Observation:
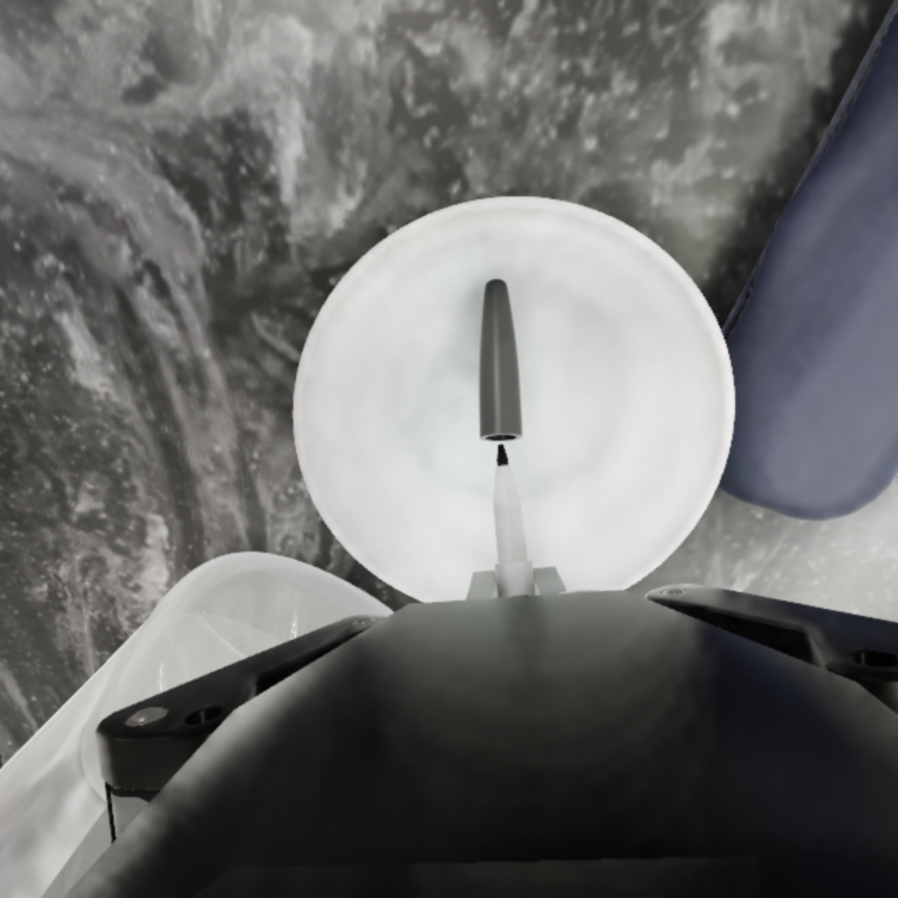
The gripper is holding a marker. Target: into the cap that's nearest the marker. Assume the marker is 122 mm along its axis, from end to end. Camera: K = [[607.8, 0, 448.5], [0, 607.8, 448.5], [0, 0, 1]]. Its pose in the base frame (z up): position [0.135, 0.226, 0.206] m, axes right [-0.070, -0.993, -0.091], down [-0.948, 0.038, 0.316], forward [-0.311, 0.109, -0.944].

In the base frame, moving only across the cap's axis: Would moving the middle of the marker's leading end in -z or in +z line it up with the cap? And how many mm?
Hard to tell from this view: somewhere between 4.0 mm -z and 7.0 mm +z. I'd look again from closer, or from another side.
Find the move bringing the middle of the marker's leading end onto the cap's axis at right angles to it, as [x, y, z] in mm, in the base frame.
[0.0, -0.2, 0.0]
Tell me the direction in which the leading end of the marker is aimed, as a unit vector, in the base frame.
[0.88, 0.07, -0.48]
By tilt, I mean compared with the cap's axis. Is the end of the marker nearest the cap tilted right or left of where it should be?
left
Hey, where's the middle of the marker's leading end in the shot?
(500, 443)
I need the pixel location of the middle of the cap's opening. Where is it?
(501, 437)
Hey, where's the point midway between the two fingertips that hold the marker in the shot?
(518, 606)
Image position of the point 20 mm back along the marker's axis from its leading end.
(507, 510)
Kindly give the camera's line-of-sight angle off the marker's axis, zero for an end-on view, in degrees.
79
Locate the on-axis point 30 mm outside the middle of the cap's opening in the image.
(504, 539)
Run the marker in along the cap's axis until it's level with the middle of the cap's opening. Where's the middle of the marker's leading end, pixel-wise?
(500, 437)
